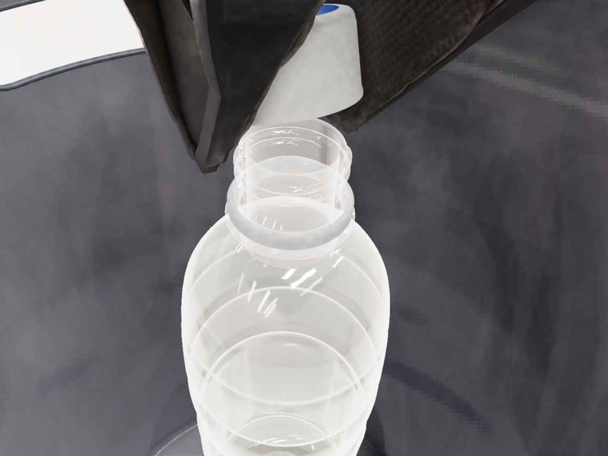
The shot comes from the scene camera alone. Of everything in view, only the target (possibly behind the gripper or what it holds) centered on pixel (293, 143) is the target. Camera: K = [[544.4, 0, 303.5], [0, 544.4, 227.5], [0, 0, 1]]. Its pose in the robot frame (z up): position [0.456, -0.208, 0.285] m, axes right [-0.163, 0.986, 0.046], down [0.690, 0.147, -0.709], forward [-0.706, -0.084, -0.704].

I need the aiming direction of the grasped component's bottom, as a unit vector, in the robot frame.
[0.26, 0.21, -0.94]
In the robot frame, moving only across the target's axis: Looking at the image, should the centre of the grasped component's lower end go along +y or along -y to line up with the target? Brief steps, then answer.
Move right ≈ 1.8 mm, along [-0.16, 0.99, 0.00]
Move to the far side ≈ 5.0 mm, along [-0.99, -0.16, 0.00]
y: 1.8 × 0.99 + 5.0 × -0.16 = 1.0 mm
So: +y
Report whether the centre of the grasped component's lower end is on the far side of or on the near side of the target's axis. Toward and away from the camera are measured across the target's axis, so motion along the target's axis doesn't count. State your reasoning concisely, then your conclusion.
Bottom at [286, 101], target at [293, 143]
Gap along the axis ≈ 13.8 mm
Pushed straight on, it lands at [284, 156]
Its miss has a component of 13.6 px to the near side
Scale that way ≈ 2.7 px/mm
Offset = 13.6 / 2.7 = 5.0 mm
So: Near side
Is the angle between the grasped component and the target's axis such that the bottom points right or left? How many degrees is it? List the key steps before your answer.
Bottom at [286, 101]
10 mm back along its center line: [279, 50]
If it were straight, that would be at [287, 55]
The difference has a component of 8.6 px left
At about 5.23 px/mm, that's 8.6 / 5.23 = 1.6 mm
Its upper end leans asin(1.6 / 10) = 9° that way, so its bottom points right
So: Right, 9°
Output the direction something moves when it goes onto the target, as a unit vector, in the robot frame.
[0.00, 0.00, -1.00]
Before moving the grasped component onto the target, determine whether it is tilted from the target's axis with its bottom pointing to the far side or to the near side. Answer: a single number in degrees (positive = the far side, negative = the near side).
-17
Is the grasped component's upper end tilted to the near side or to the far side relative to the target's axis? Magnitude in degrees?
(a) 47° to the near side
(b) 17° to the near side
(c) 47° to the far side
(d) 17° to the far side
d
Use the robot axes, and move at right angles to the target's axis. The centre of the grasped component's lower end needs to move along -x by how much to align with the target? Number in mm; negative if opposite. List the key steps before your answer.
Move right ≈ 1.8 mm, along [-0.16, 0.99, 0.00]
Move to the far side ≈ 5.0 mm, along [-0.99, -0.16, 0.00]
x: 1.8 × -0.16 + 5.0 × -0.99 = -5.2 mm
So: 5.2
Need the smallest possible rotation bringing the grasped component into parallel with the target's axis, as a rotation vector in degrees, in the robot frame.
[-12, 15, 0]
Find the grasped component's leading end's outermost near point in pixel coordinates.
[280, 124]
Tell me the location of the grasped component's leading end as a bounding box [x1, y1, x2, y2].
[209, 81, 363, 126]
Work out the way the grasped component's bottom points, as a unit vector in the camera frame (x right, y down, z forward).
[0.12, 0.88, 0.46]
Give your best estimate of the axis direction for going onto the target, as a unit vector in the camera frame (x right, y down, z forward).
[-0.05, 0.71, 0.70]
